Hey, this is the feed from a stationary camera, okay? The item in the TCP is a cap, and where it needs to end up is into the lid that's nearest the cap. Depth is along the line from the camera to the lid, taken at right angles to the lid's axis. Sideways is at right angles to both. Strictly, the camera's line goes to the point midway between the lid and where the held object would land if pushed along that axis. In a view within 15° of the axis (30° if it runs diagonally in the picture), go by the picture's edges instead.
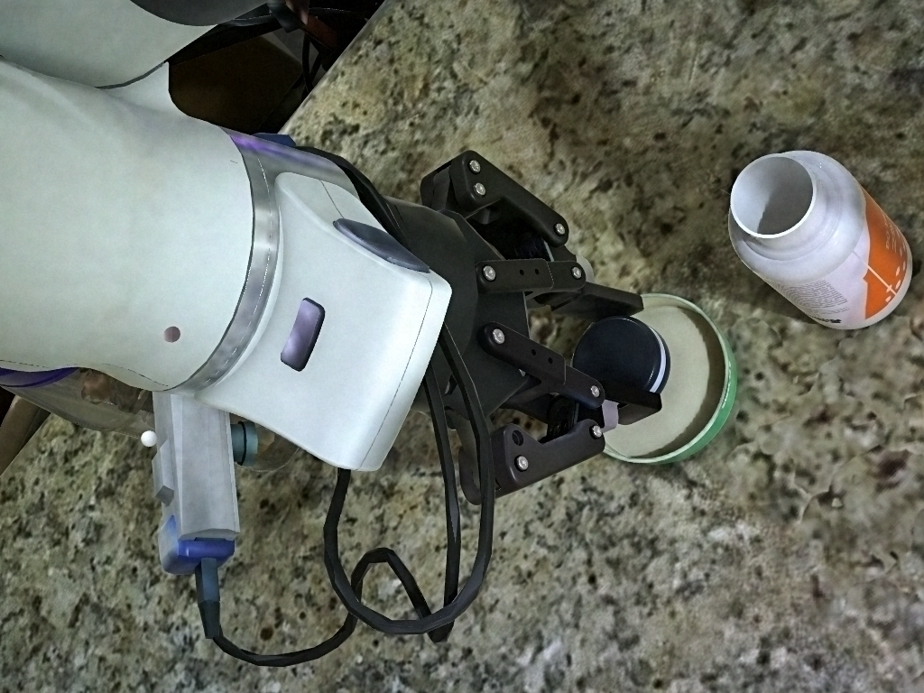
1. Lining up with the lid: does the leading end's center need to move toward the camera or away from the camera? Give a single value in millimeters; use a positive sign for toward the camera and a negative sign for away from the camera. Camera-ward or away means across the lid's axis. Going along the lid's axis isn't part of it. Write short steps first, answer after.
Leading end at (627, 367), lid at (645, 376)
Gap along the axis ≈ 2.2 mm
Pushed straight in, it lands at (629, 369)
Its miss has a component of 18.0 px away from the camera
Scale that way ≈ 2.11 px/mm
Offset = 18.0 / 2.11 = 8.5 mm
=> 8.5
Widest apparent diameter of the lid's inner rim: 166 px
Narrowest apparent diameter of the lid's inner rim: 149 px
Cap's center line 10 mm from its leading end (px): (617, 362)
